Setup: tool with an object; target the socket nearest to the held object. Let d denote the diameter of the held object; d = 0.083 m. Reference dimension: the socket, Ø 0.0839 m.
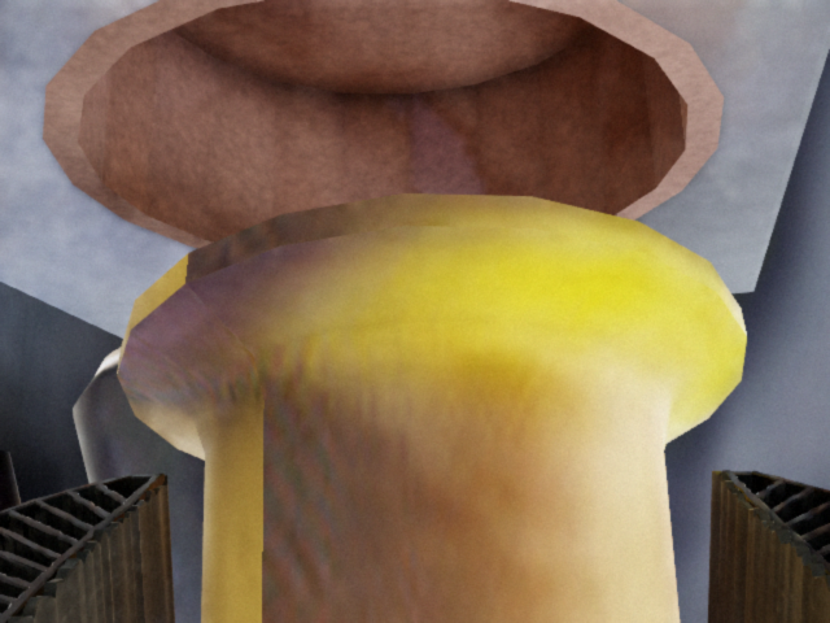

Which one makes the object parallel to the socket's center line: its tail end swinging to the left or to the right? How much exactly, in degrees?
0°
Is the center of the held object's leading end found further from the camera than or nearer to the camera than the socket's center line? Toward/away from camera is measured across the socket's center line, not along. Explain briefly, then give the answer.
Leading end at (431, 372), socket at (386, 166)
Gap along the axis ≈ 29.6 mm
Pushed straight in, it lands at (426, 179)
Its miss has a component of 13.1 px further from the camera
Scale that way ≈ 2.9 px/mm
Offset = 13.1 / 2.9 = 4.5 mm
Answer: Further
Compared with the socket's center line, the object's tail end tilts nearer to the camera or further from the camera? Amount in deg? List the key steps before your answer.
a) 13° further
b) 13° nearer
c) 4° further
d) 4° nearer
If it were straight, the object would be seen about 77° from end-on
It's seen about 64° from end-on
Its tail end leans 77 - 64 = 13° nearer to the camera, so its leading end points further from the camera
Answer: b
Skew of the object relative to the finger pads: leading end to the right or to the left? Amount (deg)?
Left, 2°
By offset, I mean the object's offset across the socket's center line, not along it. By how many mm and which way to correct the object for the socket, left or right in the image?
5.8 mm left
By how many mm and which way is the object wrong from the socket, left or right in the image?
5.8 mm right
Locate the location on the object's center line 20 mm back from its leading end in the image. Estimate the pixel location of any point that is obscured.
(437, 511)
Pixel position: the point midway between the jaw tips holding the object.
(439, 539)
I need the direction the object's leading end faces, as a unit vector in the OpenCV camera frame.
[-0.03, -0.87, 0.49]
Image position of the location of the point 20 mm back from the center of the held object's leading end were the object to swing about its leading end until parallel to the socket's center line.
(435, 517)
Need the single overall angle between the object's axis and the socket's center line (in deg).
13°
